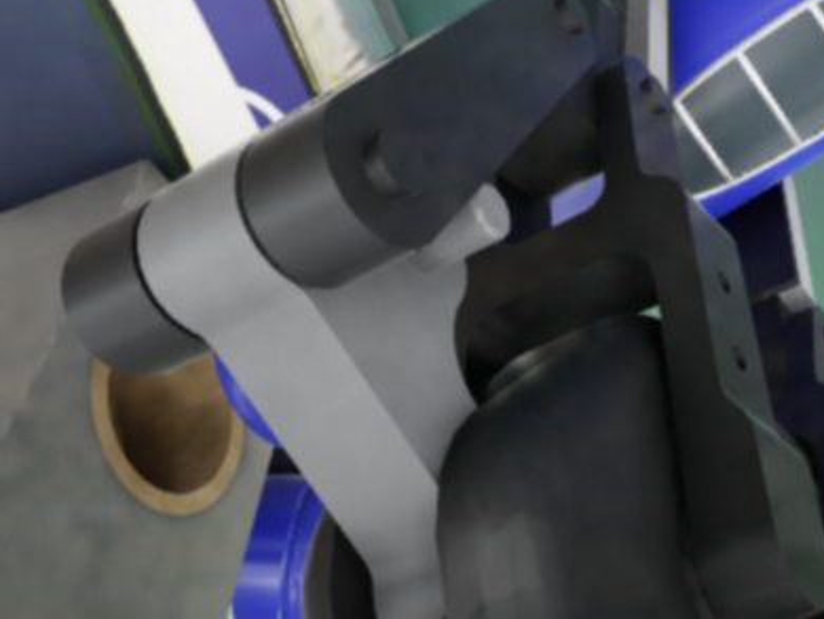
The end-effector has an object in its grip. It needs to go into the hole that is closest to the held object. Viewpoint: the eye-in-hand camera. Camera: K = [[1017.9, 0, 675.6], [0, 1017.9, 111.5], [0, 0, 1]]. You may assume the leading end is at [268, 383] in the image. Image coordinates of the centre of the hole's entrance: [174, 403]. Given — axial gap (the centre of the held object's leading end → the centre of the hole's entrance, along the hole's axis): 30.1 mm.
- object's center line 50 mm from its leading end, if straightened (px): [523, 297]
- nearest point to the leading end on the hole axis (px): [309, 357]
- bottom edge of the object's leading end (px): [305, 452]
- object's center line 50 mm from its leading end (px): [495, 234]
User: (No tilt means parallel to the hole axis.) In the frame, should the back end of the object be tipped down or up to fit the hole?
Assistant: down
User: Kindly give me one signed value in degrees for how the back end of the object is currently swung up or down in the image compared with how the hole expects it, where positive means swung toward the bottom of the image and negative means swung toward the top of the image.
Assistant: -14°
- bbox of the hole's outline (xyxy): [107, 317, 232, 494]
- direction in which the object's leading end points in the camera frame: [-0.83, 0.55, 0.10]
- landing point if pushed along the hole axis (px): [123, 432]
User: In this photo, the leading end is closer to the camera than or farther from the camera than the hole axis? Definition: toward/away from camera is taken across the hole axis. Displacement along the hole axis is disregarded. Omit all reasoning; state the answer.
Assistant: closer
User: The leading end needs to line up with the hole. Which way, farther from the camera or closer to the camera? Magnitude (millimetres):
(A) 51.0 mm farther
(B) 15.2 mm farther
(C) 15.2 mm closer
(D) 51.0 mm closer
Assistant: B
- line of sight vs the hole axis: 53 degrees
